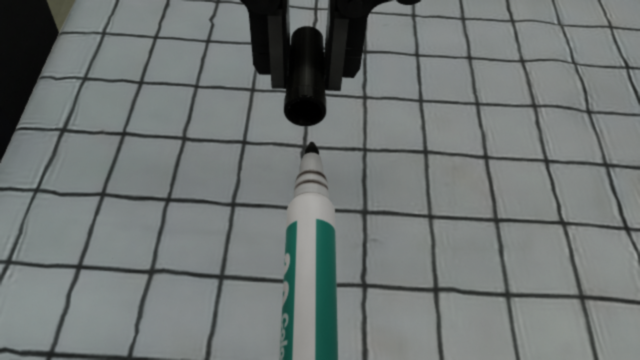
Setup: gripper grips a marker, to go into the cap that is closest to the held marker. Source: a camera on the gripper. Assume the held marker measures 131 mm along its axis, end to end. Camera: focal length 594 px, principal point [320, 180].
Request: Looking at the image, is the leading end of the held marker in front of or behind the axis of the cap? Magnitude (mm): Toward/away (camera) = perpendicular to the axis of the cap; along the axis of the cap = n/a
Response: Behind, 4 mm
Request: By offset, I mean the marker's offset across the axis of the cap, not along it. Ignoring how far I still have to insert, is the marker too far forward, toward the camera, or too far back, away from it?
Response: It's too far back.
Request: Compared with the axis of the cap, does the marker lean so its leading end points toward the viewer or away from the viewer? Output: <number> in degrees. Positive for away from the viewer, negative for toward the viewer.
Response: +2
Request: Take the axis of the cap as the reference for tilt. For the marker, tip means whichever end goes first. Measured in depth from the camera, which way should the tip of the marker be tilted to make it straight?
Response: Toward the camera
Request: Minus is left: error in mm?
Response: 3 mm
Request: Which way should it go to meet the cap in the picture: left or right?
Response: Left
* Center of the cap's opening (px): [305, 112]
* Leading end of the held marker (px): [311, 142]
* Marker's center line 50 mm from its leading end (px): [310, 256]
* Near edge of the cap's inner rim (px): [305, 100]
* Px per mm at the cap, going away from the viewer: 1.9
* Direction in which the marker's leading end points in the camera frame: [0.00, -0.76, 0.65]
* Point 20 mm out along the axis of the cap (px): [303, 152]
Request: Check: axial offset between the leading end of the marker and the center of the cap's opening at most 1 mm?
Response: No
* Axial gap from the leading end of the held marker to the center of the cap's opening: 11 mm
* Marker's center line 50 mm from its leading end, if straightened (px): [309, 259]
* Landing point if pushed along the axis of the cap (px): [312, 120]
